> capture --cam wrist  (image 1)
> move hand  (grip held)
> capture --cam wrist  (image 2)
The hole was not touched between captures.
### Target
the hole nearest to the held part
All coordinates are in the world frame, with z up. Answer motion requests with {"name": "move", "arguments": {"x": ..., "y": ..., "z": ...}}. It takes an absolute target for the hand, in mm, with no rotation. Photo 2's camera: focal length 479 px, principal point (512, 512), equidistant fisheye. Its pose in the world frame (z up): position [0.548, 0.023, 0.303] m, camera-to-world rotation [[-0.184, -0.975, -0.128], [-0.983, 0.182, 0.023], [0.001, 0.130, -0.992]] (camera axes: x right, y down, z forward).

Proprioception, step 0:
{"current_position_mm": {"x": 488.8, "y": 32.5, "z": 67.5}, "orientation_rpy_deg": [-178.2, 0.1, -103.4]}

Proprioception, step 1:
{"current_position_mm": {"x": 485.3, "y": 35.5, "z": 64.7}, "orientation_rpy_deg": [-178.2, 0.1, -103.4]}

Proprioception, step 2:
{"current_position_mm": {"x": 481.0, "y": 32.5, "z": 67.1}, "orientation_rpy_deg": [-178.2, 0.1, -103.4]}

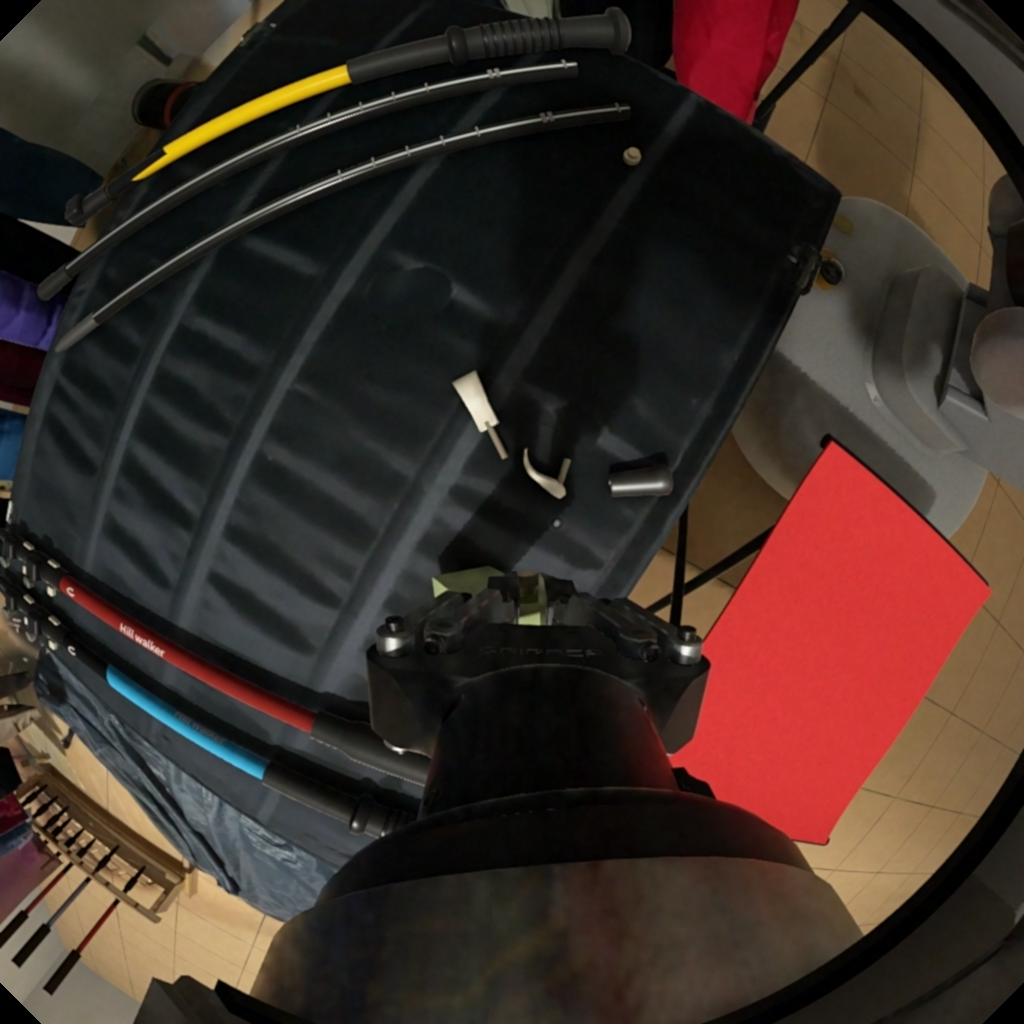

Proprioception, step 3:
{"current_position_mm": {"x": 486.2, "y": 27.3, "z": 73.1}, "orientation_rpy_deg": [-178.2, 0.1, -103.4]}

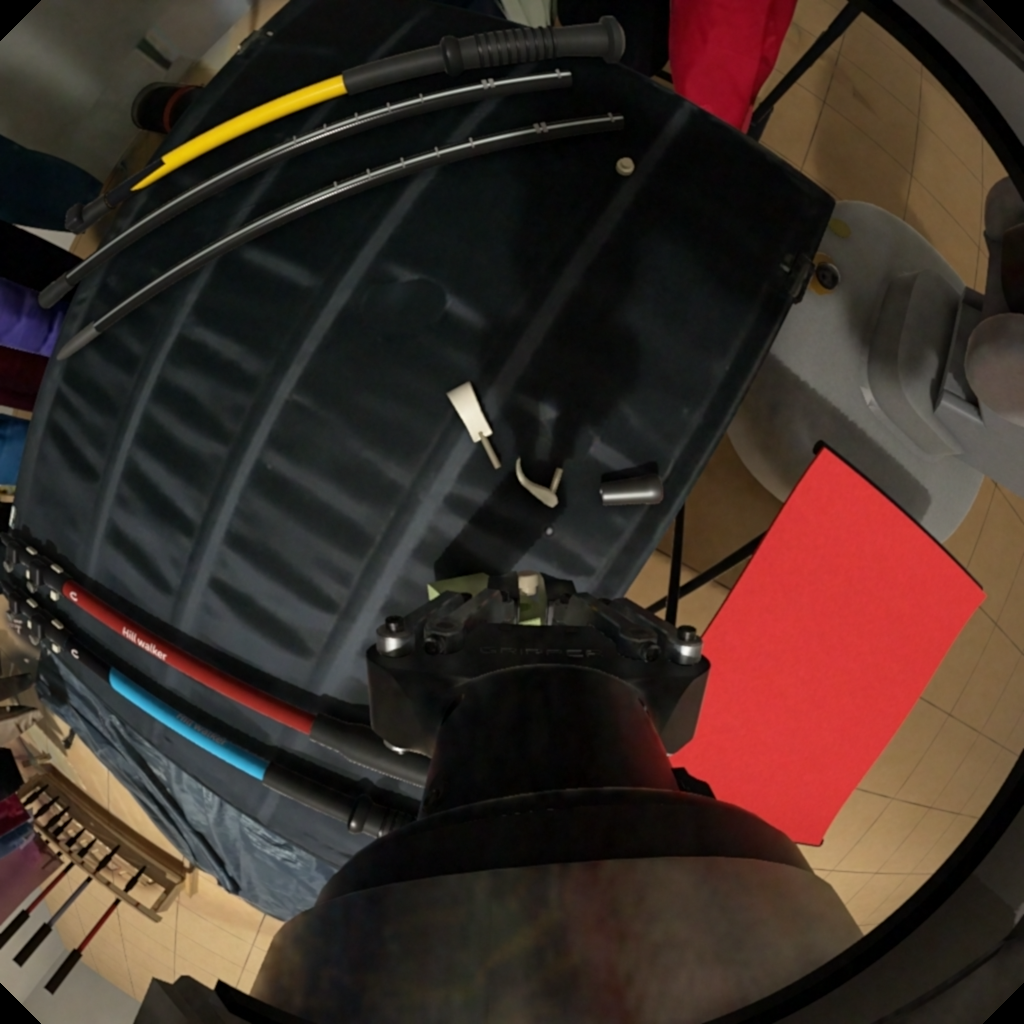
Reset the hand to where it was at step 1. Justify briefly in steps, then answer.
Now at {"x": 486.2, "y": 27.3, "z": 73.1}
Move by {"x": -0.9, "y": 8.2, "z": -8.4}
x: 486.2 - 0.9 = 485.3
y: 27.3 + 8.2 = 35.5
z: 73.1 - 8.4 = 64.7
Answer: {"name": "move", "arguments": {"x": 485.3, "y": 35.5, "z": 64.7}}
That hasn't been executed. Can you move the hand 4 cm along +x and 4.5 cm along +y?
{"name": "move", "arguments": {"x": 526.2, "y": 72.3, "z": 73.1}}
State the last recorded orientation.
[-178.2, 0.1, -103.4]
